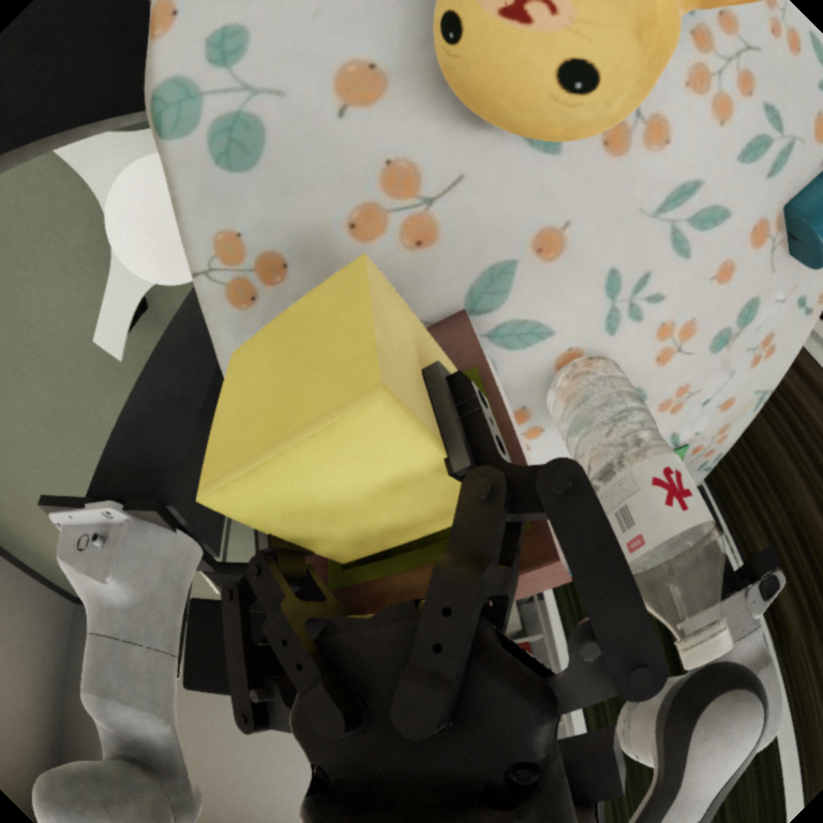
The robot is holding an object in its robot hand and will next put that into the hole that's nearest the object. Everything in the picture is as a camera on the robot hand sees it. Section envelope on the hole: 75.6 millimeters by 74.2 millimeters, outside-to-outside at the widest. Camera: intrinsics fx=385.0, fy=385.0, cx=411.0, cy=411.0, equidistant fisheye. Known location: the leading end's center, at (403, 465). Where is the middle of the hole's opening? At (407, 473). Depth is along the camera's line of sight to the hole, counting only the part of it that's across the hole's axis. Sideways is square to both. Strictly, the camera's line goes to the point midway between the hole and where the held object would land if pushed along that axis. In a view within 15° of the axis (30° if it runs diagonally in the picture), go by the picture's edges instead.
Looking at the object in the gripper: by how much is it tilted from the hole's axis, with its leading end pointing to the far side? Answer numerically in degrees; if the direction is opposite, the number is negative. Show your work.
If it were straight, the object would be seen about 42° from end-on
It's seen about 43° from end-on
Its tail end leans 43 - 42 = 1° to the far side, so its leading end points to the near side
=> -1
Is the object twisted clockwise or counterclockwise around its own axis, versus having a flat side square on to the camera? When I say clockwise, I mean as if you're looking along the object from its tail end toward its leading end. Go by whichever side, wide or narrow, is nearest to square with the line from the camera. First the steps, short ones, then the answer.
Across its leading end, its midline runs from (340, 494) to (477, 430)
Square to the camera, that would run from (353, 530) to (452, 400)
So it's rolled about 36° clockwise
=> Clockwise
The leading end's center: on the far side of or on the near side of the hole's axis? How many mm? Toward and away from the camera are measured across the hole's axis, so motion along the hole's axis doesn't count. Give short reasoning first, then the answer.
Leading end at (403, 465), hole at (407, 473)
Gap along the axis ≈ 10.7 mm
Pushed straight in, it lands at (415, 476)
Its miss has a component of 7.8 px to the near side
Scale that way ≈ 1.7 px/mm
Offset = 7.8 / 1.7 = 4.6 mm
=> Near side, 4.6 mm
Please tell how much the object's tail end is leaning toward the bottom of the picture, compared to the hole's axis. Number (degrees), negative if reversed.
4
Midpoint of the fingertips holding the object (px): (350, 425)
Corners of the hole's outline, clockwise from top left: (339, 441), (465, 383), (507, 517), (341, 571)
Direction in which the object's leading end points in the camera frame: [0.53, 0.51, 0.68]
